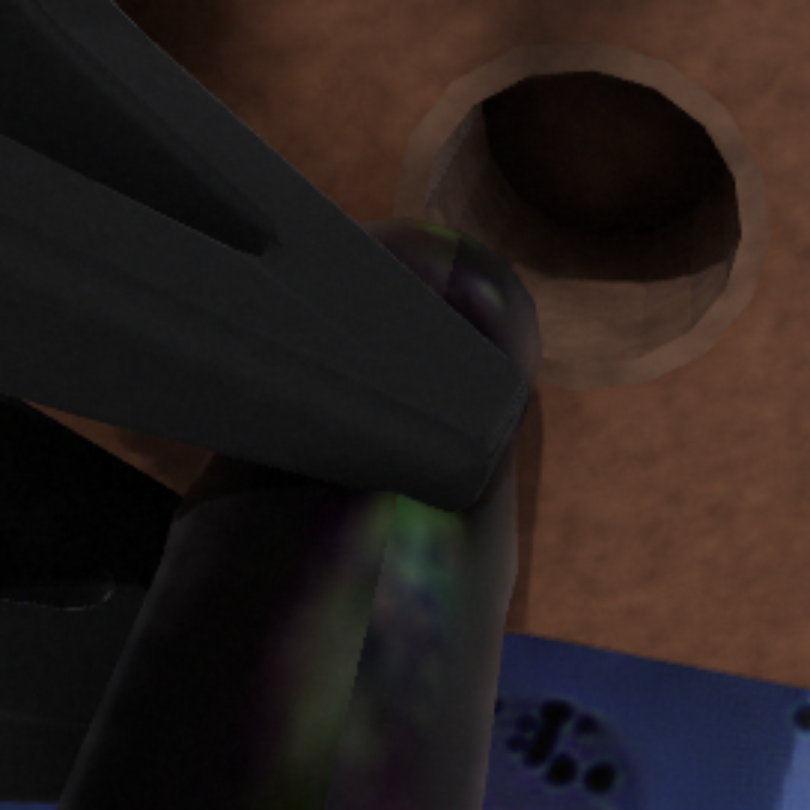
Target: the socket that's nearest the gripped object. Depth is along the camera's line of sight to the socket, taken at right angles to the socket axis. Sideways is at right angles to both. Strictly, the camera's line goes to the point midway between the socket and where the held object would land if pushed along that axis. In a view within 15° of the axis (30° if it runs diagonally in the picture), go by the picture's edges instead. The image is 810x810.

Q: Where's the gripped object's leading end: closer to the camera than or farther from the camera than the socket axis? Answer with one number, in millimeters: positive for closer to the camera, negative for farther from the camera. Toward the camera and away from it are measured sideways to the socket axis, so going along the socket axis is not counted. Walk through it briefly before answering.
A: Leading end at [407, 336], socket at [585, 222]
Gap along the axis ≈ 8.2 mm
Pushed straight in, it lands at [426, 298]
Its miss has a component of 124.6 px farther from the camera
Scale that way ≈ 12.36 px/mm
Offset = 124.6 / 12.36 = 10.1 mm
Answer: -10.1
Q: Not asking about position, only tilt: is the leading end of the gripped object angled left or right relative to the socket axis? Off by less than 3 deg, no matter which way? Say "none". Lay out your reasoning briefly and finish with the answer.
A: Leading end at [407, 336]
50 mm back along its center line: [297, 750]
If it were straight, that would be at [206, 748]
The difference has a component of 86.3 px right
At about 24.46 px/mm, that's 86.3 / 24.46 = 3.5 mm
Its back end leans asin(3.5 / 50) = 4° that way, so its leading end points left
Answer: Left
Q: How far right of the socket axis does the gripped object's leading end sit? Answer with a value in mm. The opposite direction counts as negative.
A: -8.9
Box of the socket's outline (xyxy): [423, 70, 741, 365]
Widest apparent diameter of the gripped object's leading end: 273 px
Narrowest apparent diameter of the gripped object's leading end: 234 px
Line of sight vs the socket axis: 18 deg
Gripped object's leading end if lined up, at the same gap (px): [577, 256]
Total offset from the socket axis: 13.5 mm
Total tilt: 4 deg
